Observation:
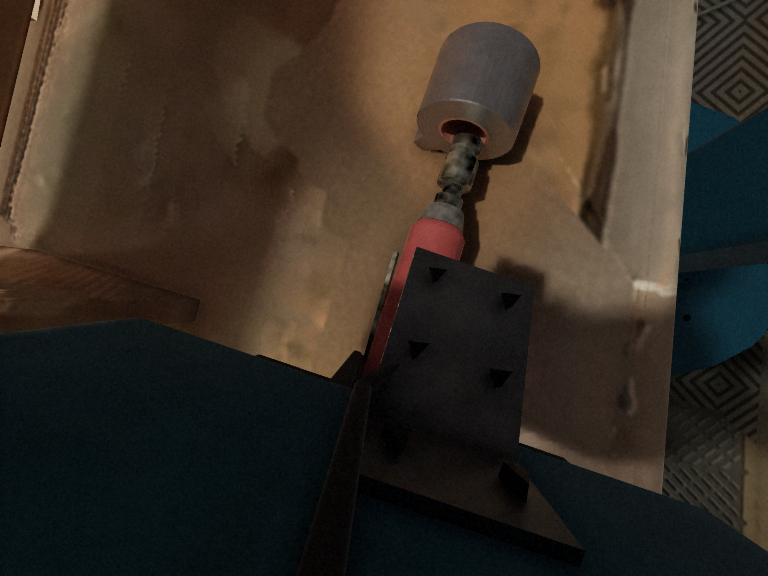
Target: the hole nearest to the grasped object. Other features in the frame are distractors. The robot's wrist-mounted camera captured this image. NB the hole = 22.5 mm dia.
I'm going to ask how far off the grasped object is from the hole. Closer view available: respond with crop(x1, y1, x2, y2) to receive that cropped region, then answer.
crop(360, 100, 530, 270)
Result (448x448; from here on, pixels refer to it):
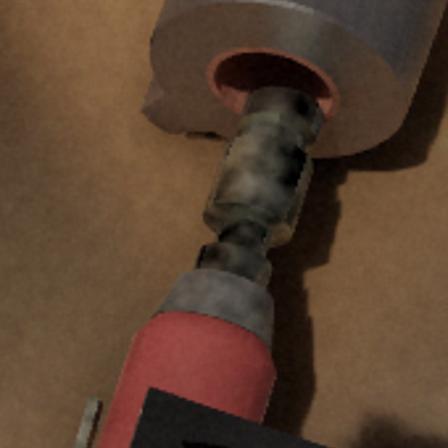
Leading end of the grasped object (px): [285, 107]
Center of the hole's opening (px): [271, 90]
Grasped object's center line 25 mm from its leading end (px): [245, 231]
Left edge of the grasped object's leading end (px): [246, 96]
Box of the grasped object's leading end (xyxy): [246, 81, 325, 131]
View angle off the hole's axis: 62 degrees
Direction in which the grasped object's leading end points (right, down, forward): [0.32, -0.95, 0.05]
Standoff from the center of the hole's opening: 2 mm
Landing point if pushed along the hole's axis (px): [288, 98]
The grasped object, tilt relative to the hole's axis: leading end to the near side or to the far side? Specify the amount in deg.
5 degrees to the far side
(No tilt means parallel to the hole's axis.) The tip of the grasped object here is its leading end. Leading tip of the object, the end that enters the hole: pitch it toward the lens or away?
Toward the lens
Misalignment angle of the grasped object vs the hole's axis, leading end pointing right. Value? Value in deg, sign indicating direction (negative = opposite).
-1
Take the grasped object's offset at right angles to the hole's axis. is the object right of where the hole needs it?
yes
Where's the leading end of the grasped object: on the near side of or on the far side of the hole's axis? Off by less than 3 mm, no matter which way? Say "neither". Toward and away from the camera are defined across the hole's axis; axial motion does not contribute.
neither
